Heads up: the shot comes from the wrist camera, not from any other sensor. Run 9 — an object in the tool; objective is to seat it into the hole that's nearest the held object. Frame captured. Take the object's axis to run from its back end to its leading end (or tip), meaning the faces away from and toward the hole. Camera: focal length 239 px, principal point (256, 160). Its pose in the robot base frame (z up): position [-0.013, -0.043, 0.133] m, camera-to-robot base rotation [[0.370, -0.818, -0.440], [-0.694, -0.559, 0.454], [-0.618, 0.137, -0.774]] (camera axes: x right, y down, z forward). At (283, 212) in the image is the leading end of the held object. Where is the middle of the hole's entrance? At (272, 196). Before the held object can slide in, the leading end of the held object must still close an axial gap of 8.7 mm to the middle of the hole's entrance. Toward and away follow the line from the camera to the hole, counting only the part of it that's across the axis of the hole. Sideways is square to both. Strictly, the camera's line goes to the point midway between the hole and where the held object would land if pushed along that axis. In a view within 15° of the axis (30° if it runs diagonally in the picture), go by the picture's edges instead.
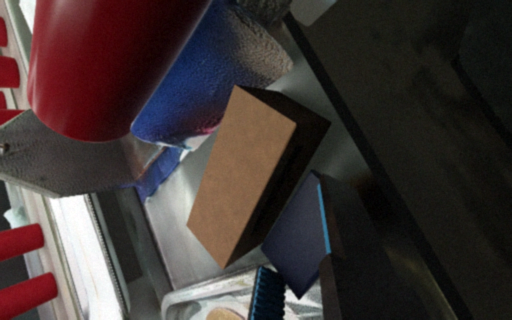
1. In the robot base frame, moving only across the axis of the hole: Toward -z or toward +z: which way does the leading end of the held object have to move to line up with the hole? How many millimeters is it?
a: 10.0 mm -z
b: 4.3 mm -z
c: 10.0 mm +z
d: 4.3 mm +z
d
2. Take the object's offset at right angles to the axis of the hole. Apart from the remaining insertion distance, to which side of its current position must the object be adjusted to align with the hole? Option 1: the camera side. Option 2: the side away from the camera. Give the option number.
1
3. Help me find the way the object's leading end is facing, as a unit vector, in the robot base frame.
[0.04, 0.99, -0.13]
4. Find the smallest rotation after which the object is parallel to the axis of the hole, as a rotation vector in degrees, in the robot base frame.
[8, 0, 3]
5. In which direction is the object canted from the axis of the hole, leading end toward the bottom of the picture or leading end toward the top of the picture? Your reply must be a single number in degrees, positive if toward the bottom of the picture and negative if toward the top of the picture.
-6
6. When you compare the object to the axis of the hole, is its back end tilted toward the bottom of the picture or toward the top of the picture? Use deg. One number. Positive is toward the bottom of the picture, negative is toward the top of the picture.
6
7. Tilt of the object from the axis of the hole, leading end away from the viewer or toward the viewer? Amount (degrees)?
Away, 5°
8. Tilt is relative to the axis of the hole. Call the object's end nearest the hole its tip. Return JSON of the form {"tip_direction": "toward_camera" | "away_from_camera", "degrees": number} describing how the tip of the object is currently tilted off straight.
{"tip_direction": "away_from_camera", "degrees": 5}
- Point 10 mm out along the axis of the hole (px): (286, 207)
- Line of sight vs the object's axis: 71°
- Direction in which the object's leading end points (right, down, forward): [-0.59, -0.61, 0.53]
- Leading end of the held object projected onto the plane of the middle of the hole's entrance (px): (272, 203)
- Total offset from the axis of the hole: 8.1 mm
